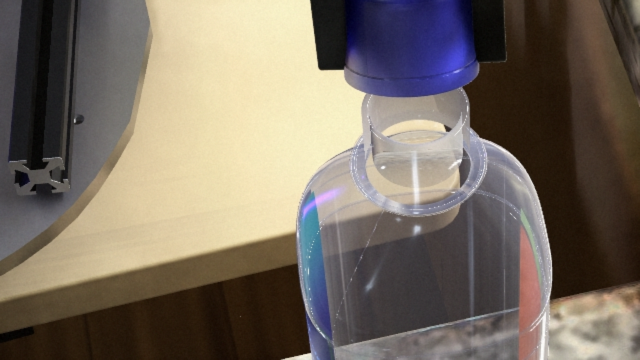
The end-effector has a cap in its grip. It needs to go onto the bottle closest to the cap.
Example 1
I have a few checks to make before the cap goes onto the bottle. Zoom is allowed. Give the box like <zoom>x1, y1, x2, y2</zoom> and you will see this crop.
<zoom>310, 0, 540, 230</zoom>
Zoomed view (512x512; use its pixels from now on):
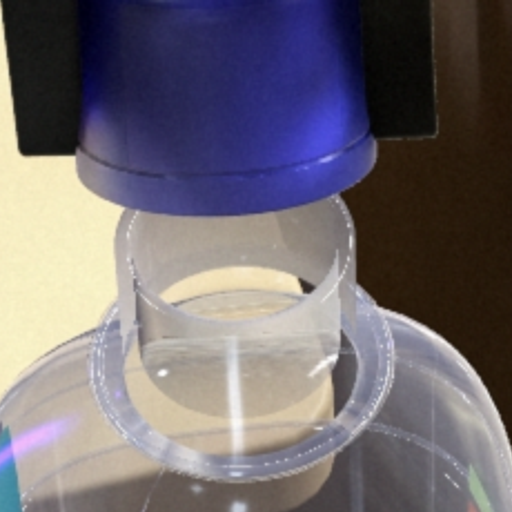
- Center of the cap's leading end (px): [226, 163]
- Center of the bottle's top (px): [234, 241]
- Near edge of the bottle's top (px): [239, 334]
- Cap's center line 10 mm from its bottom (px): [221, 71]
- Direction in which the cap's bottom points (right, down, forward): [0.07, 0.91, 0.40]
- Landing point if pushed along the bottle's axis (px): [230, 237]
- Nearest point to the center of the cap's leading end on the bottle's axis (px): [230, 167]
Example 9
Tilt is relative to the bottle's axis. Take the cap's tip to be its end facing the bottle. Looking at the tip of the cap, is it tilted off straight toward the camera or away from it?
Toward
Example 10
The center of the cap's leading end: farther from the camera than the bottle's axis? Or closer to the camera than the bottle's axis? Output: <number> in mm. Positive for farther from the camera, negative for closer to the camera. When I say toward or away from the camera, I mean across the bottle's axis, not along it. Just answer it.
+0.5
